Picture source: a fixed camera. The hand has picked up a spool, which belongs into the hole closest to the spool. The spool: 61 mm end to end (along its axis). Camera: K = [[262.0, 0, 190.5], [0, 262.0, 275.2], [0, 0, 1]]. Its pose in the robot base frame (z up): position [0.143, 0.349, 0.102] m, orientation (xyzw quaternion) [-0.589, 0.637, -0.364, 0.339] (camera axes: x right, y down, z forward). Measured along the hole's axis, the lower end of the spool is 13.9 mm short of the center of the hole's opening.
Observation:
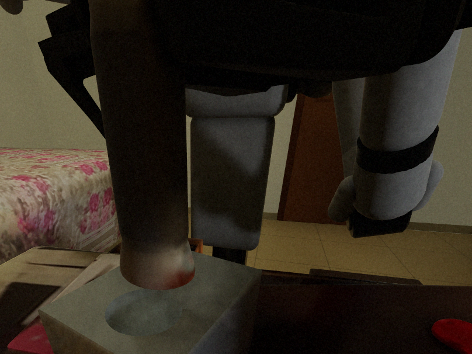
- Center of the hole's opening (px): [143, 309]
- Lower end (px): [159, 271]
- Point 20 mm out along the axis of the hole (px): [136, 250]
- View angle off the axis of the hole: 53°
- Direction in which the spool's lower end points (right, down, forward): [0.00, 0.86, 0.50]
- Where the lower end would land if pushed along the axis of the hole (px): [162, 311]
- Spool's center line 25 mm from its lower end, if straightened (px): [152, 177]
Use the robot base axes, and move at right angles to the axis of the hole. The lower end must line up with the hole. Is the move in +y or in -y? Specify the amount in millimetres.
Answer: 5.6 mm +y
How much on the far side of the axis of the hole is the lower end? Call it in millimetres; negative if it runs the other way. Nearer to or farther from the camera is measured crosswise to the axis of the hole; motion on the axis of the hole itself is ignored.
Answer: -1.8
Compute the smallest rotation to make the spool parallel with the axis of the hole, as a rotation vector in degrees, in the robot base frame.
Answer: [0, 0, 0]
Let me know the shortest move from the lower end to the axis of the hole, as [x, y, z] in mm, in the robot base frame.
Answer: [1.2, 5.6, 0.0]
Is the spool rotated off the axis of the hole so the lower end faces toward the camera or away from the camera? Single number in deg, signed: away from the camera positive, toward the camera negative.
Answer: 0
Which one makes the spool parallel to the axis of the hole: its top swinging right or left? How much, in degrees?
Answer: 0°
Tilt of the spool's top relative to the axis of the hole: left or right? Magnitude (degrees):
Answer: 0°
